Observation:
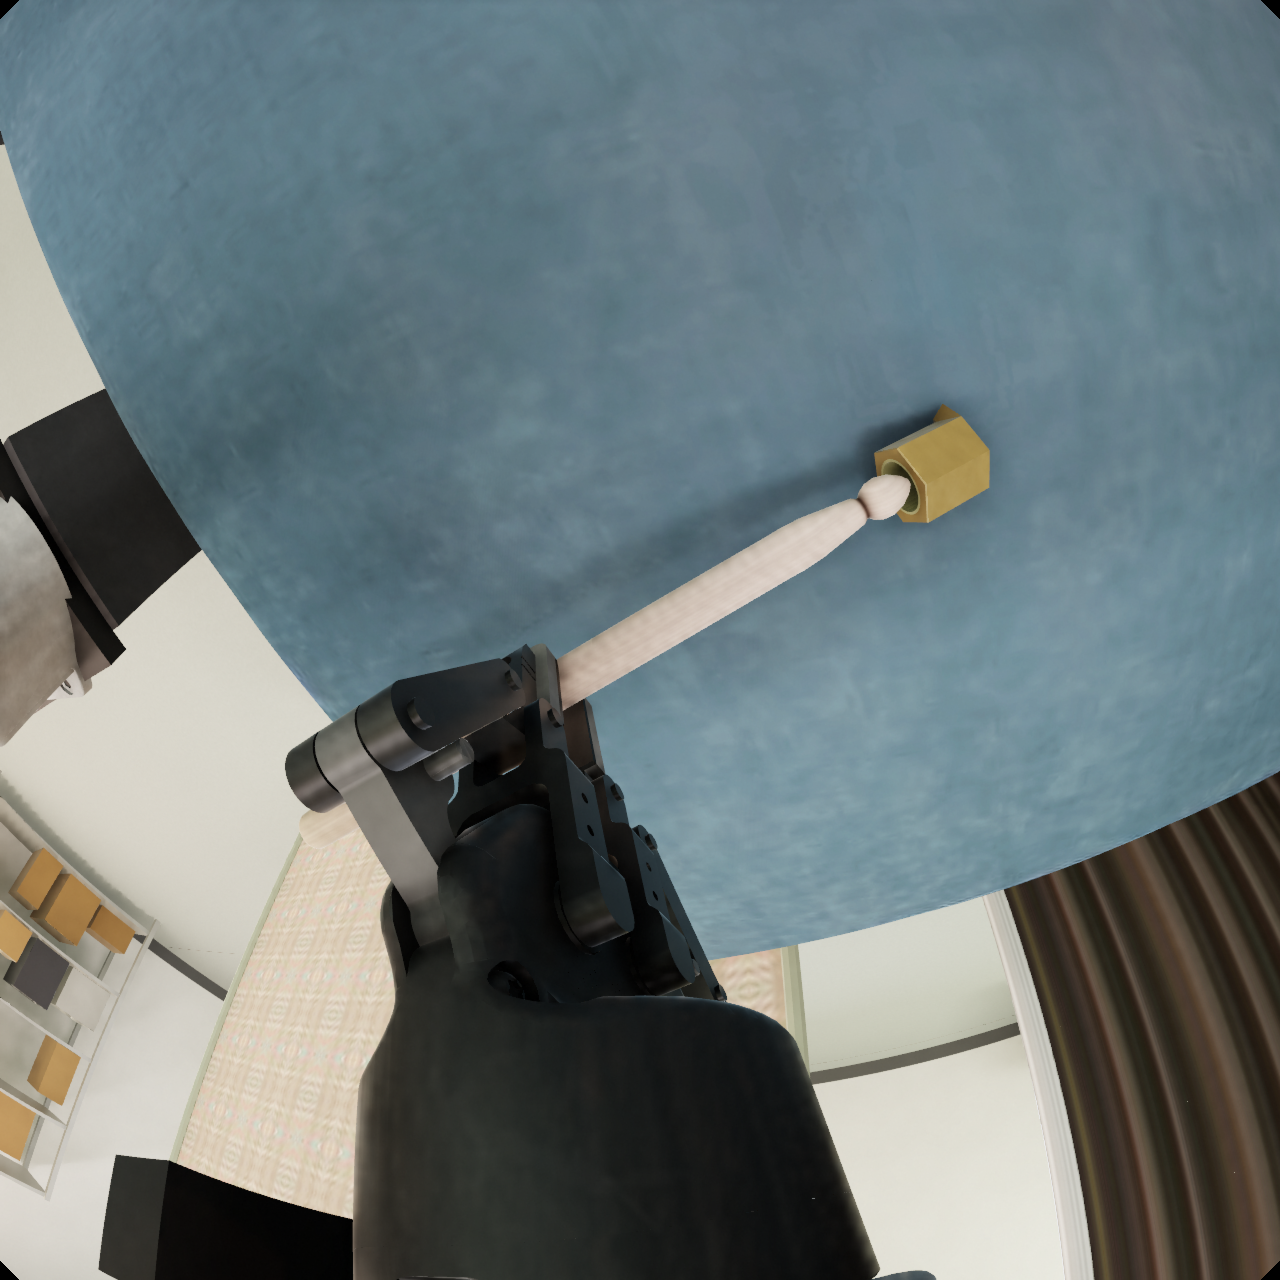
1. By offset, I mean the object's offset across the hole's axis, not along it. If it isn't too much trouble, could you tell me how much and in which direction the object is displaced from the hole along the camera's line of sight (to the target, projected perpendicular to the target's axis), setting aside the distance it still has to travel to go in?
7.4 mm toward the camera
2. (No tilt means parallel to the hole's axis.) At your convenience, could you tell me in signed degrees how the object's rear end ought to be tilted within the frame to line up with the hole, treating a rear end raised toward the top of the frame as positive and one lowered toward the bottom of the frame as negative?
+2°
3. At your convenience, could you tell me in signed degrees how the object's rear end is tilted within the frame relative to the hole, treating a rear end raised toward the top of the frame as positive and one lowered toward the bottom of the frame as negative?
-2°
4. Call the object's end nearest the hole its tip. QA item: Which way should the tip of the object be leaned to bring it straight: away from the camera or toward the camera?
The tip should be leaned 6° away from the camera.
